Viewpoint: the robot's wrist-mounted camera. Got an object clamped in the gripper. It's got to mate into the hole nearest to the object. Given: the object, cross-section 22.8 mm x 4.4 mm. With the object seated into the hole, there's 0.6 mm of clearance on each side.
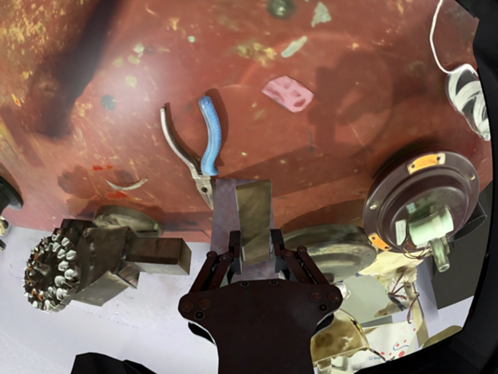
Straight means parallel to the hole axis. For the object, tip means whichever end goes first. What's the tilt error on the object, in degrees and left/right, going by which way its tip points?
8.8° right

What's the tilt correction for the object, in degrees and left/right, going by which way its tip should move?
8.8° left

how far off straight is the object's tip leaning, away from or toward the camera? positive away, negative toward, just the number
-7.6°

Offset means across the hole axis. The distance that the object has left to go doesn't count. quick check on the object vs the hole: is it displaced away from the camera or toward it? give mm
toward the camera, 4.0 mm

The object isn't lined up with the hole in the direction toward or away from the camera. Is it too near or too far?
Too near

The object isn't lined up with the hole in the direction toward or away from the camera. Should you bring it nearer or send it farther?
Farther

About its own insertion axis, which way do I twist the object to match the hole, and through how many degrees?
Clockwise, through 15.2 degrees.

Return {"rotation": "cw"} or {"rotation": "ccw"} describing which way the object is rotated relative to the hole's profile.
{"rotation": "ccw"}

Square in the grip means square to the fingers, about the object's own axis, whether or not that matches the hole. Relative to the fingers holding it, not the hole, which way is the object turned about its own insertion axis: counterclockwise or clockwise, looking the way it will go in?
Counterclockwise
